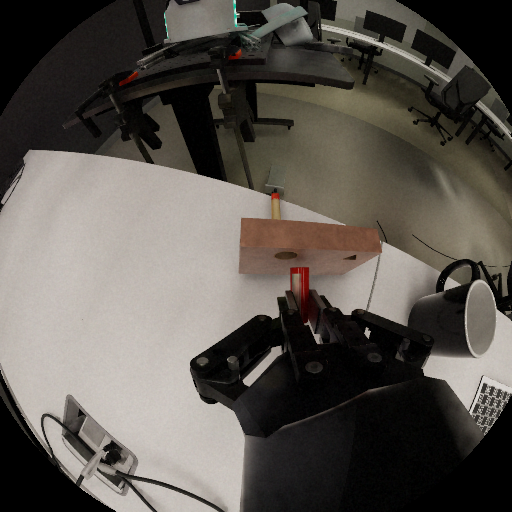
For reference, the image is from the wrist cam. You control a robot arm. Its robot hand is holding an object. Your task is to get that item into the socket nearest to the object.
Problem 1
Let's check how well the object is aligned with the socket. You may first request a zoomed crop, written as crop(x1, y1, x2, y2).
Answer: crop(250, 230, 350, 330)
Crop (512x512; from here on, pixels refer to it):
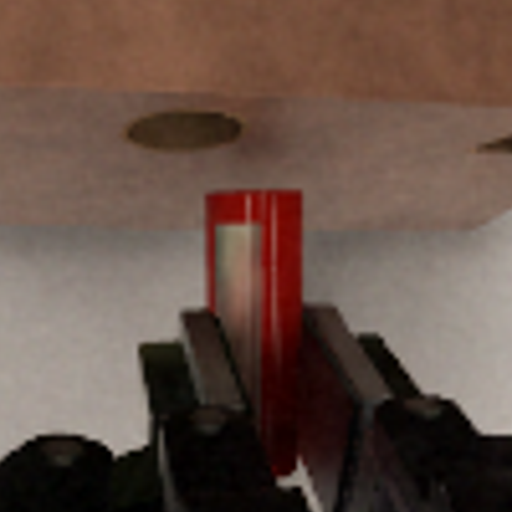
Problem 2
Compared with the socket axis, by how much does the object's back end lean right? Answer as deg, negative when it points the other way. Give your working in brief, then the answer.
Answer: Leading end at (253, 191)
30 mm back along its center line: (254, 375)
If it were straight, that would be at (263, 376)
The difference has a component of 7.8 px left
At about 6.25 px/mm, that's 7.8 / 6.25 = 1.2 mm
Its back end leans asin(1.2 / 30) = 2° that way, so its leading end points right
Final answer: -2
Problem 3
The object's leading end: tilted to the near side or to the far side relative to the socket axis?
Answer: Near side
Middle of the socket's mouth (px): (185, 131)
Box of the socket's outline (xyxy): [127, 110, 243, 150]
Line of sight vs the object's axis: 89°
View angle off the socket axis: 71°
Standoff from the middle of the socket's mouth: 7.1 mm
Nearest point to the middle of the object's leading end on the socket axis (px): (187, 175)
